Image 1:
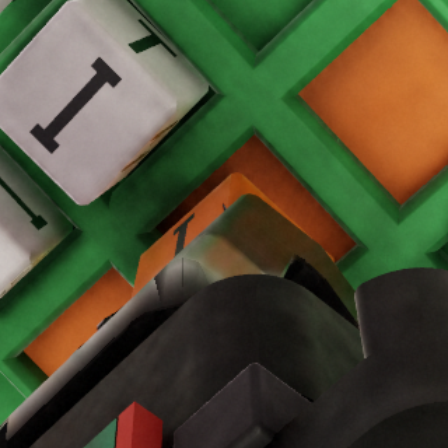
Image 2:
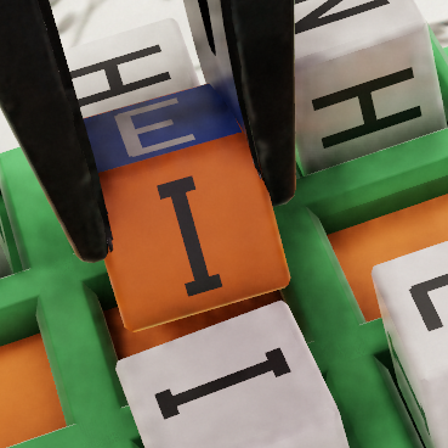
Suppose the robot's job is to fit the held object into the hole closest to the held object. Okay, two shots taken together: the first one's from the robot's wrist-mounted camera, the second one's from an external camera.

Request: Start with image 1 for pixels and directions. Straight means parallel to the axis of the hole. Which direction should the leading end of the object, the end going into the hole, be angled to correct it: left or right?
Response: right

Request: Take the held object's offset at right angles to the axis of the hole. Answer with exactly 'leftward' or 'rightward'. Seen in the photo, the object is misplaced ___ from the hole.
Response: leftward

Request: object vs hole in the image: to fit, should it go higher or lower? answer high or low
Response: high

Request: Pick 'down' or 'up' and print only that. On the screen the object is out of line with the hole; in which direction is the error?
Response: down

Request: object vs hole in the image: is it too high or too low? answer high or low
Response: low

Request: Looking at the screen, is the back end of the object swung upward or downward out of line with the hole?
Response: downward

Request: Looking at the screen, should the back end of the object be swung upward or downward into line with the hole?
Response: upward
